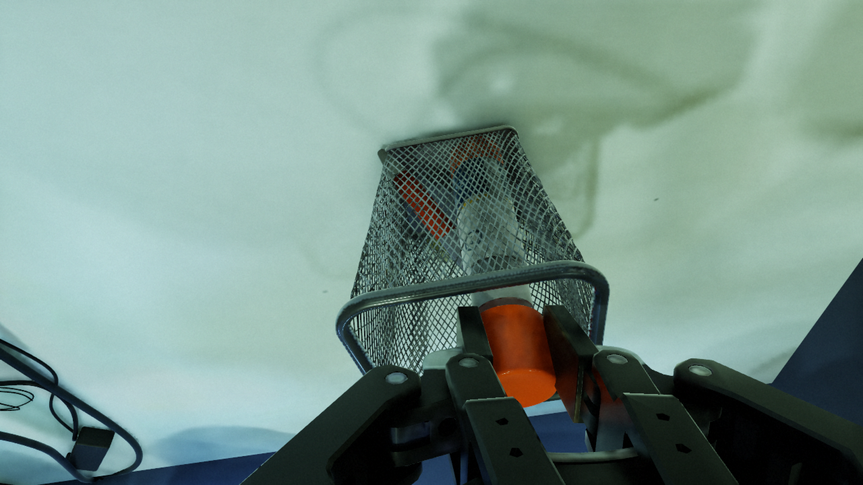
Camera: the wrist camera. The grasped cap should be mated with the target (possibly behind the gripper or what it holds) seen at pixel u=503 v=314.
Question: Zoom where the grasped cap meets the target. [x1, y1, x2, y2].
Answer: [400, 240, 600, 440]
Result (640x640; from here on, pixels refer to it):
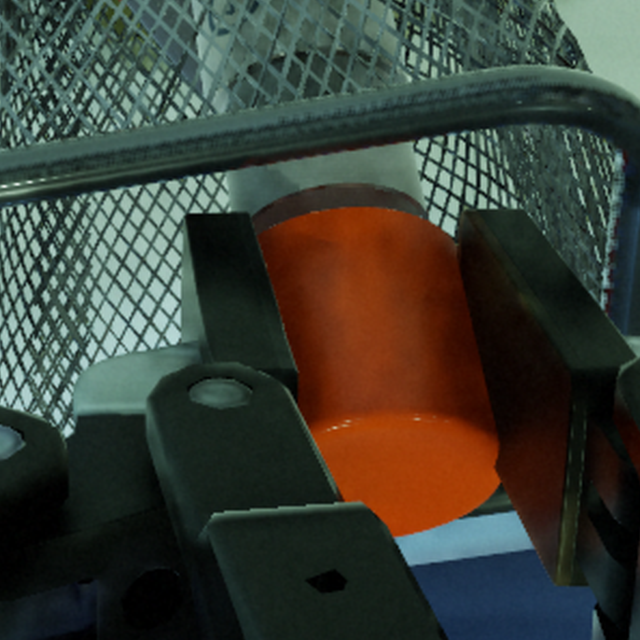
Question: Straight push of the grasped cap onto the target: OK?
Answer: Not yet. Tilt the grasped cap's tail end 3° farther from the camera, pivoting on its leading end. Move the grasped cap 7.8 mm farther from the camera. Then slide it straight on.
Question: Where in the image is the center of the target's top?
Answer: [332, 239]
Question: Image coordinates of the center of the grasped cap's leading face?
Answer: [340, 278]
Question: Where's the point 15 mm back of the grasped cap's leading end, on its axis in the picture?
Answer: [361, 396]
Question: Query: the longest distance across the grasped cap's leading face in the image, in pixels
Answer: 242
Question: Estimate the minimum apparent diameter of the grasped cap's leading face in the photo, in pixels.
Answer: 135
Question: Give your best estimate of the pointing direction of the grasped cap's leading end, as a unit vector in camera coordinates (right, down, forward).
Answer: [-0.04, -0.72, 0.70]
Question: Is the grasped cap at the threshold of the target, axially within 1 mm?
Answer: No
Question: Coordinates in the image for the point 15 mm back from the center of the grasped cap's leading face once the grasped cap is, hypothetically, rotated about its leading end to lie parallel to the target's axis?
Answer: [363, 398]
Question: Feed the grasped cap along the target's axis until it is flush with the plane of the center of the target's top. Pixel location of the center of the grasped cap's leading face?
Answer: [326, 203]
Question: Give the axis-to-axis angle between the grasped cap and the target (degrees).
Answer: 3
